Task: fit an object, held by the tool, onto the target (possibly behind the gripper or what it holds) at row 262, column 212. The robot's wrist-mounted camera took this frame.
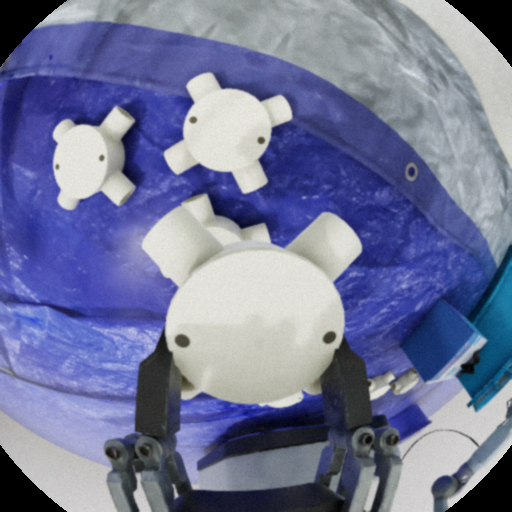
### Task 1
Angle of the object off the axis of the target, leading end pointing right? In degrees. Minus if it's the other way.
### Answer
1.7

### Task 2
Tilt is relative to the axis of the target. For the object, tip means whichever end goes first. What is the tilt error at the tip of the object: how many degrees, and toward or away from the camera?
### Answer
17.6° away from the camera

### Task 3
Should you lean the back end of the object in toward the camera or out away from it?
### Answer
away

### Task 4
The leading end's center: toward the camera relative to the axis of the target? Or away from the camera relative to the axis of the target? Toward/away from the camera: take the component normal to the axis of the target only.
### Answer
toward

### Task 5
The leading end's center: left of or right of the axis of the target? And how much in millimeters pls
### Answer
right, 24.1 mm

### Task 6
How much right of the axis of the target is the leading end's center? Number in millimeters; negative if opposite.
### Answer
24.1
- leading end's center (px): (250, 304)
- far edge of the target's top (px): (213, 292)
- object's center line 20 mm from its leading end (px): (254, 322)
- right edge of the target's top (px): (250, 262)
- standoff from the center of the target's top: 85.2 mm
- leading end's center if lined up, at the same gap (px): (205, 334)
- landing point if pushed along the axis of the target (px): (240, 239)
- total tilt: 17.7 degrees
